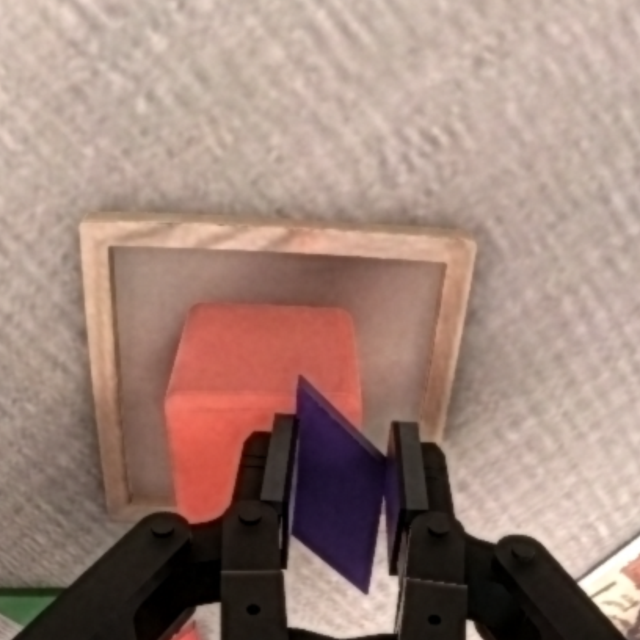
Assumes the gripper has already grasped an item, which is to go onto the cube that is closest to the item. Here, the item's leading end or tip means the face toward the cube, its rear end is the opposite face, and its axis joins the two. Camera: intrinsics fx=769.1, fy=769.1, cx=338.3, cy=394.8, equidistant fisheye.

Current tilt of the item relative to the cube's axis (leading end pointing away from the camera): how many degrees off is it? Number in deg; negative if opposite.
0

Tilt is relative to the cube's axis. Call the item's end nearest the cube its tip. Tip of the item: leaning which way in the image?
Right

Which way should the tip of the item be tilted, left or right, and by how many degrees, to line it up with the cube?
Left, 3 degrees

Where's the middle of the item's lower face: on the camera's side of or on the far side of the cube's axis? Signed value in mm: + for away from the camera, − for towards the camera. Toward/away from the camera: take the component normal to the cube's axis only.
+3

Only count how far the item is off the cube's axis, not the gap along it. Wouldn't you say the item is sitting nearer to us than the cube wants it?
No

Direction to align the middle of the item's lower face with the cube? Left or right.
left

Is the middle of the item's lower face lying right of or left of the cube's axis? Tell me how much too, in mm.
right, 21 mm

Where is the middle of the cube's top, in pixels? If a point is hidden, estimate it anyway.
(264, 476)

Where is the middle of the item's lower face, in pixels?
(336, 489)

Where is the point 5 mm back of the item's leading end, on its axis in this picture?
(336, 501)

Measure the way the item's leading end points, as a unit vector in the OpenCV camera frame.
[0.01, -0.55, 0.83]

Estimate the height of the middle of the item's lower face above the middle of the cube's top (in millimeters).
2 mm

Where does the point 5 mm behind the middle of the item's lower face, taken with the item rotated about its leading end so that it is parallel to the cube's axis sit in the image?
(337, 501)

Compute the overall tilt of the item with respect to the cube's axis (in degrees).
3°
